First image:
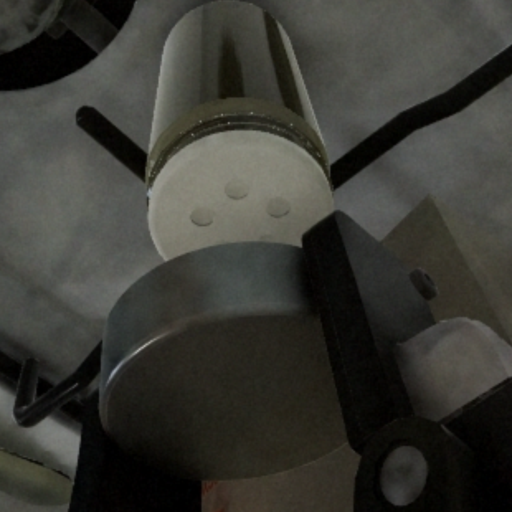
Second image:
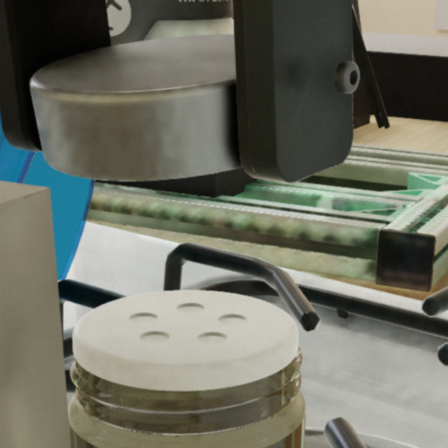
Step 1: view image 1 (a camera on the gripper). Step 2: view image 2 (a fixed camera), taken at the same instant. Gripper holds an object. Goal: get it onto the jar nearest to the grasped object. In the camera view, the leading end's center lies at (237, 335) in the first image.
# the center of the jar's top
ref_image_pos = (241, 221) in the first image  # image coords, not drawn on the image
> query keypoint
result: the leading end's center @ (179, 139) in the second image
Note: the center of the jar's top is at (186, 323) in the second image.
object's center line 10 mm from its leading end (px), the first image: (245, 388)
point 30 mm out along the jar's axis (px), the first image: (250, 325)
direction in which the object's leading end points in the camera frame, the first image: [-0.11, -0.57, 0.81]
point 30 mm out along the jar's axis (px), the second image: (185, 153)
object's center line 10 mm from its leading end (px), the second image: (171, 79)
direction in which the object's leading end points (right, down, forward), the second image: [0.08, 0.90, 0.44]
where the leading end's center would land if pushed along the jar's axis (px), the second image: (182, 318)
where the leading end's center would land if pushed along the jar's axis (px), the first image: (230, 224)

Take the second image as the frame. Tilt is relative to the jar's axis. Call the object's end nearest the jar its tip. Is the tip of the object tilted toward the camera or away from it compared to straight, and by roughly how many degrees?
Away from the camera, 5°

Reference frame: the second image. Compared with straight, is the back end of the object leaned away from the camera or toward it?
Toward the camera

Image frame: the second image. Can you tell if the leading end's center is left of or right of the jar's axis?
left

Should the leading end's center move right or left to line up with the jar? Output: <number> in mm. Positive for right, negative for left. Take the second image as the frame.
0.8

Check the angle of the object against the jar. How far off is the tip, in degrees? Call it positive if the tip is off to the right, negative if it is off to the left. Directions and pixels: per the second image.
+7°

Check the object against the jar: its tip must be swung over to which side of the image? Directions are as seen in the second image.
Left

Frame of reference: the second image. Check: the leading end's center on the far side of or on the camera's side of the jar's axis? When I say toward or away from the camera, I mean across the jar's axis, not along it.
far side

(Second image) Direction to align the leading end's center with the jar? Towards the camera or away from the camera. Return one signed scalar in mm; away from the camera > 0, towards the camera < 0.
-2.3

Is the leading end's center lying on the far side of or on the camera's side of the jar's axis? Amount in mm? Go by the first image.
0.4 mm to the far side
